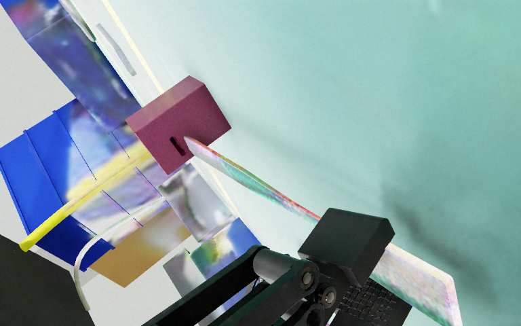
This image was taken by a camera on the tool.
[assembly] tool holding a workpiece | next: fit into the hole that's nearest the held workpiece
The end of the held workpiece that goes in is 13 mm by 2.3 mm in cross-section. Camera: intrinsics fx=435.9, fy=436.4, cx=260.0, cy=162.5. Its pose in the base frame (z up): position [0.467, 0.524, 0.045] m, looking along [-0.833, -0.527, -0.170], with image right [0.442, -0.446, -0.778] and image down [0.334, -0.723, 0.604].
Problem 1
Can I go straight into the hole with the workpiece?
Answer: Not yet. Tilt the workpiece's back end 3° left and 5° toward the bottom of the picture, pivoting on its leading end. Turn it 10° counterclockwise, as seen from its back end. Shift the workpiece 5 mm left and 2 mm toward the bottom of the picture. Then push it straight in.

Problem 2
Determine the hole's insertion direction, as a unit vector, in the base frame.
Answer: [-1.00, 0.00, 0.00]

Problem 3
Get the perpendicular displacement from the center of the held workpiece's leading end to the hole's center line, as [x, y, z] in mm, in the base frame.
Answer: [0.0, 0.8, 5.5]

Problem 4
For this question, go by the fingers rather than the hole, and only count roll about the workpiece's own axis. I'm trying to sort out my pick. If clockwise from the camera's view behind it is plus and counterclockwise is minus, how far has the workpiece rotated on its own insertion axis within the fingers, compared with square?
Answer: 11°

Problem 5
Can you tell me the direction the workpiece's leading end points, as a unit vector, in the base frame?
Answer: [-1.00, -0.05, 0.08]

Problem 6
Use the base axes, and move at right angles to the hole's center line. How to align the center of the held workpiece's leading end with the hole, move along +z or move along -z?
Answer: +z
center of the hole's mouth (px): (178, 146)
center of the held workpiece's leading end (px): (187, 143)
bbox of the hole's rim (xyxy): [169, 135, 187, 156]
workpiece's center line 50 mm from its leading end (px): (222, 163)
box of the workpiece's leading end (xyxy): [183, 135, 192, 150]
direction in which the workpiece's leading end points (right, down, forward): [-0.48, -0.24, 0.84]
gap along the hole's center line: 3 mm
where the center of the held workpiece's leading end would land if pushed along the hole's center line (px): (186, 141)
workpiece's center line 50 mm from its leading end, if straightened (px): (218, 173)
